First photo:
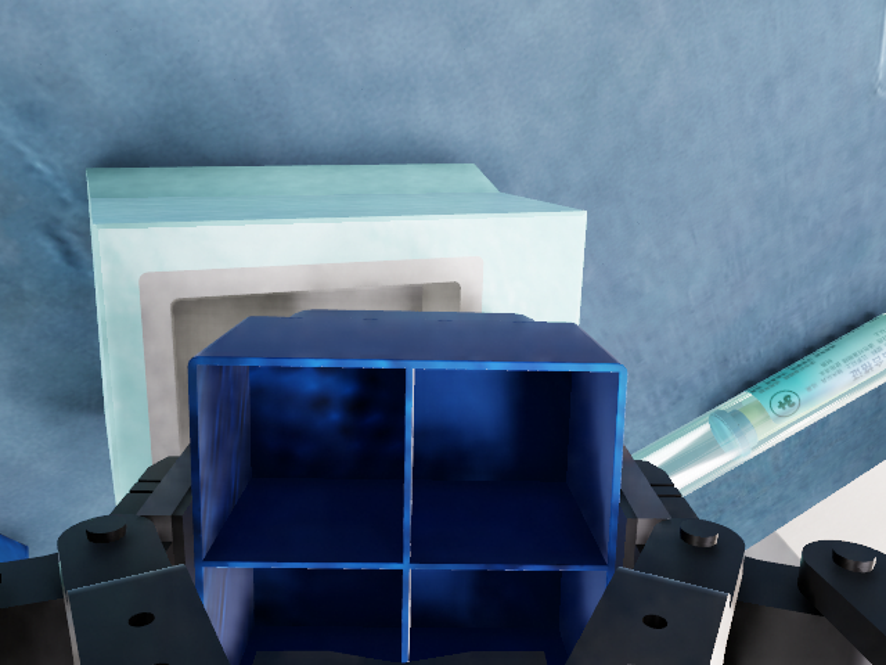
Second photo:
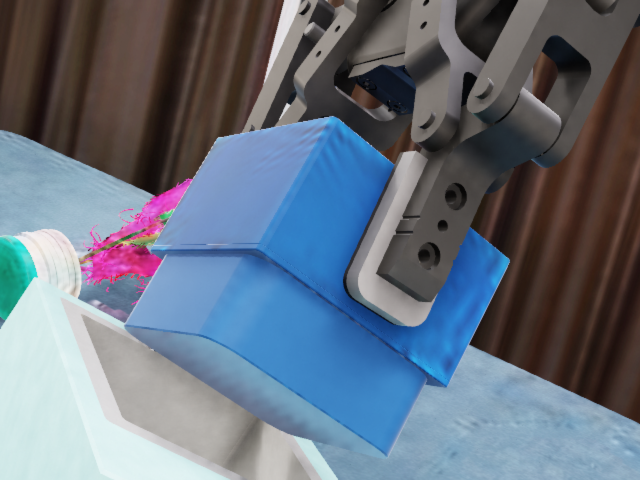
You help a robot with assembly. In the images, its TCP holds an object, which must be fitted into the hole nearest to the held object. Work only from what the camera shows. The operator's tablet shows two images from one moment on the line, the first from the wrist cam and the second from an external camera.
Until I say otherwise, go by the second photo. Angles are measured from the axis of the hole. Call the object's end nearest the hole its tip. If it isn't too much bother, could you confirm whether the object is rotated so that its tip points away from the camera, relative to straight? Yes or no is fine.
No
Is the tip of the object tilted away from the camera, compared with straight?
No
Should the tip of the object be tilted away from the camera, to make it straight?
Yes
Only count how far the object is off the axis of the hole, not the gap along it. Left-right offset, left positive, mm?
-7 mm
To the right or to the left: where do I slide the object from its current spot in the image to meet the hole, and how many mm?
To the left, 7 mm
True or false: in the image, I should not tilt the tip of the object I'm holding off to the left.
False
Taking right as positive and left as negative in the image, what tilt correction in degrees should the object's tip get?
-5°
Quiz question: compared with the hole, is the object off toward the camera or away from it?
Toward it
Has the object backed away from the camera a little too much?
No
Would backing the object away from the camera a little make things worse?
No
